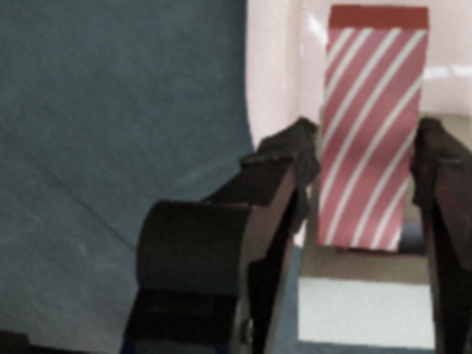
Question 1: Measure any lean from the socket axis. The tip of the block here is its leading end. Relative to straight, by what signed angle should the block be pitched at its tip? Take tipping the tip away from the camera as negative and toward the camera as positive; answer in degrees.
-2°
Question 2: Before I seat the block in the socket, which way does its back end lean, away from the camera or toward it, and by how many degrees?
Away from the camera, by 2 degrees.
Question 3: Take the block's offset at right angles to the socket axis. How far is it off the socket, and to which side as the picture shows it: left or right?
10 mm to the left
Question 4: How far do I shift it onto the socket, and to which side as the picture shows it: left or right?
10 mm to the right
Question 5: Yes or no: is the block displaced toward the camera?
Yes
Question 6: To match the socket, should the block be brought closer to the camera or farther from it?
Farther
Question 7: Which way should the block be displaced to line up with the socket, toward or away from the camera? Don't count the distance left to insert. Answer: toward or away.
away
